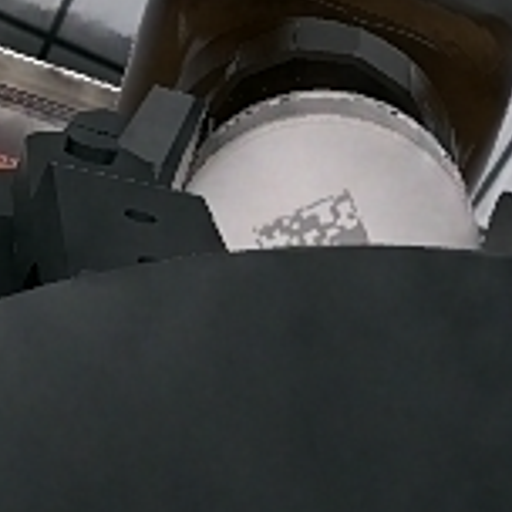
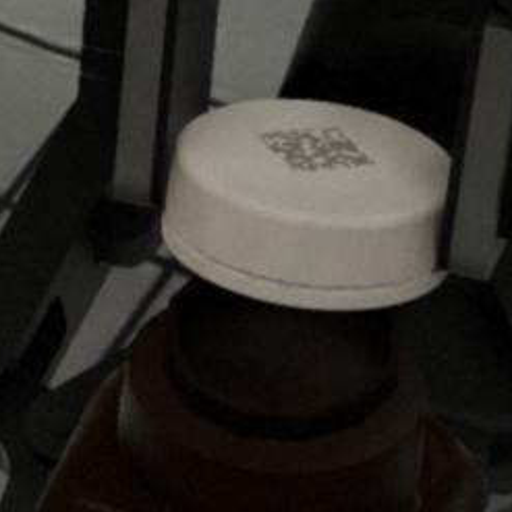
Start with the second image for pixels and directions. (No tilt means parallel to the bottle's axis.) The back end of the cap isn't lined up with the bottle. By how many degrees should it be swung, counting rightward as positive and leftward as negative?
-3.6°
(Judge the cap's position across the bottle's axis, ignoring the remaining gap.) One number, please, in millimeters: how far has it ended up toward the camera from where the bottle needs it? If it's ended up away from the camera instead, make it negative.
+2 mm
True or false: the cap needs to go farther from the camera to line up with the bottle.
True
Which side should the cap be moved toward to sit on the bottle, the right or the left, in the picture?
left
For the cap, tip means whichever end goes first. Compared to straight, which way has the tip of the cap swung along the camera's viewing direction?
Toward the camera
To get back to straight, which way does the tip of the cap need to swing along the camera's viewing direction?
Away from the camera
